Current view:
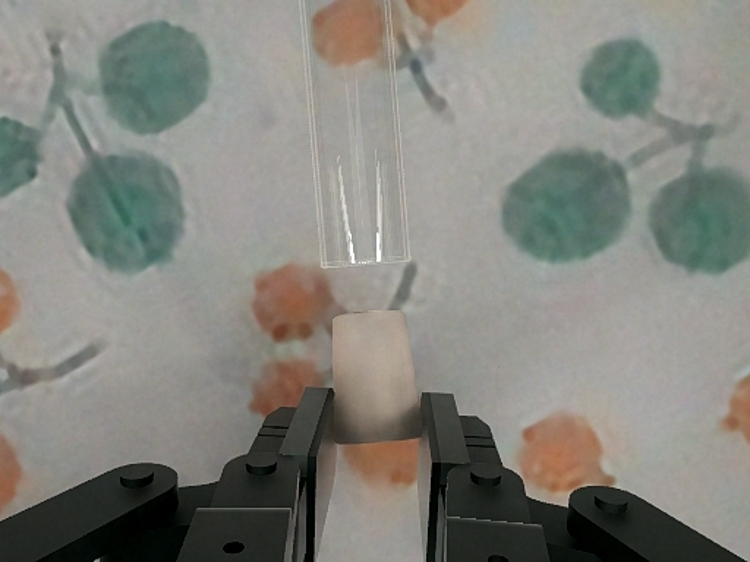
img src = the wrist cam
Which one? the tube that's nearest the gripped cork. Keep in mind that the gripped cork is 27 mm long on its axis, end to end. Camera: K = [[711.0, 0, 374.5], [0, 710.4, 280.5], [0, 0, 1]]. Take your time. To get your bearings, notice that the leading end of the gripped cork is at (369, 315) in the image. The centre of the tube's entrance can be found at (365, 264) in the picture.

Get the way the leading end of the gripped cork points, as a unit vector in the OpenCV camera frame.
[-0.08, -0.98, 0.16]
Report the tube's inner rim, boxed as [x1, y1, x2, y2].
[326, 261, 405, 267]
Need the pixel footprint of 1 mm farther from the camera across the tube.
0.0
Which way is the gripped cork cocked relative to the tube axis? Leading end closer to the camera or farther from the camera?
farther
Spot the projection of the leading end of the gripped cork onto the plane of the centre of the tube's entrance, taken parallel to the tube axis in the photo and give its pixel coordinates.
(364, 264)
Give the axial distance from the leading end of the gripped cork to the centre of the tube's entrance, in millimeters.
11.1 mm
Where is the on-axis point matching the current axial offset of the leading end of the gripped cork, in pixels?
(370, 315)
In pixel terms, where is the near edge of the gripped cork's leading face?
(368, 310)
